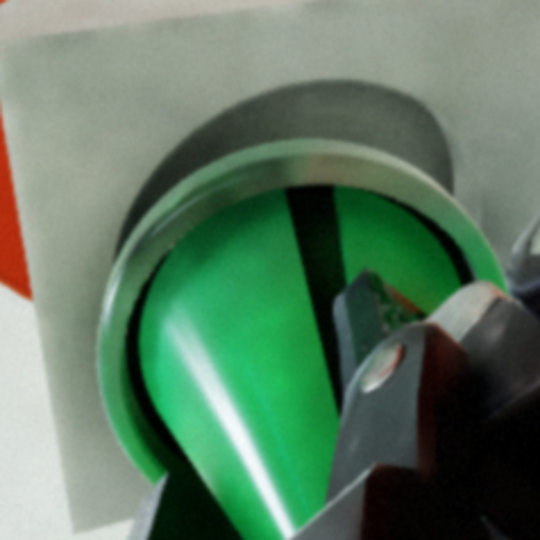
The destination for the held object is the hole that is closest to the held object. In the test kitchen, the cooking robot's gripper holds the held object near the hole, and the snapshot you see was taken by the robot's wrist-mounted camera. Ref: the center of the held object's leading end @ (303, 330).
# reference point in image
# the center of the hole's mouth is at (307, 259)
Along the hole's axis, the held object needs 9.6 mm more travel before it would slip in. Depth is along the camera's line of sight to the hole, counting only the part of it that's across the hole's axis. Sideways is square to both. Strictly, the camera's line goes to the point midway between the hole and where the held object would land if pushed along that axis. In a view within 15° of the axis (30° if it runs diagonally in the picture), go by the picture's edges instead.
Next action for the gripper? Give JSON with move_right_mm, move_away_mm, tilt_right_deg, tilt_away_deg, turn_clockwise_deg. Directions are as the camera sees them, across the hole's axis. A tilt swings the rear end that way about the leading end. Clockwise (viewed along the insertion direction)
{"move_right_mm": 6.9, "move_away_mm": -5.2, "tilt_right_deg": 6, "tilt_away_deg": 15, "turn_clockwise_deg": 0}
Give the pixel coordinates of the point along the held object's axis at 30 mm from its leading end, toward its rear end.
(330, 430)
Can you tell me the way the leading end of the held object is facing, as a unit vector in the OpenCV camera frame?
[-0.10, -0.22, 0.97]
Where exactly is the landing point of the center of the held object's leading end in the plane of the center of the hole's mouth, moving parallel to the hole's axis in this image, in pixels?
(286, 298)
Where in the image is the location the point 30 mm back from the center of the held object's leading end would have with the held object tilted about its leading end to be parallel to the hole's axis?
(371, 456)
